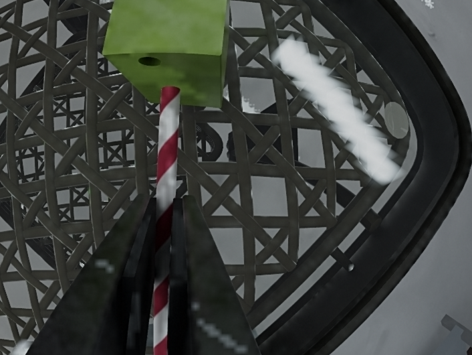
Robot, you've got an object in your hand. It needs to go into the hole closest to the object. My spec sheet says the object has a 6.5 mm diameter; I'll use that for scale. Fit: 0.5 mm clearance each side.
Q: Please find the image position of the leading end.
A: (170, 89)
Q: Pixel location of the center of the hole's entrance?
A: (149, 61)
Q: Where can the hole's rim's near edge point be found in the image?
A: (150, 57)
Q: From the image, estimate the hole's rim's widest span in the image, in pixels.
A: 24 px
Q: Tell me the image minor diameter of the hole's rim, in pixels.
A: 9 px
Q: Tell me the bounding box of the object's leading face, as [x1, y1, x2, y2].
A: [161, 86, 180, 92]
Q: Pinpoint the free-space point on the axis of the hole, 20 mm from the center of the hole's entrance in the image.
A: (141, 118)
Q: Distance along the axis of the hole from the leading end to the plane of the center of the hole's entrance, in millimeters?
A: 6.7 mm
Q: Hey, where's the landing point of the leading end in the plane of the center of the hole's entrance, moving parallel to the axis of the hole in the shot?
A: (173, 72)
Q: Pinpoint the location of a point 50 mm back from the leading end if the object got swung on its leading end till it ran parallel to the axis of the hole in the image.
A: (154, 229)
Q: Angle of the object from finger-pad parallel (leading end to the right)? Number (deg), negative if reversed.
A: 0
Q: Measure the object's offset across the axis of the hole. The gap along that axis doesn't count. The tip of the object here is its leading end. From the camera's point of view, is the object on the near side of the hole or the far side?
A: The far side.
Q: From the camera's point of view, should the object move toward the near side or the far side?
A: Toward the near side.
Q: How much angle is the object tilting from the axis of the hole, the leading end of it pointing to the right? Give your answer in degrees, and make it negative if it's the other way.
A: -4
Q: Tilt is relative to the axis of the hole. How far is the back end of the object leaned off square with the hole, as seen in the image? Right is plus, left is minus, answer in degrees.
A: 4°
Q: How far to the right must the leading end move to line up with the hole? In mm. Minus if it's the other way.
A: -8.3
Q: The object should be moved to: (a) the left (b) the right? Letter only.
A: a
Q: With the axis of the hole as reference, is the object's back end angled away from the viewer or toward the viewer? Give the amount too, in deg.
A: toward, 4°
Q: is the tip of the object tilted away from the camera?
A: yes
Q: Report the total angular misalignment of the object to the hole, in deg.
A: 6°
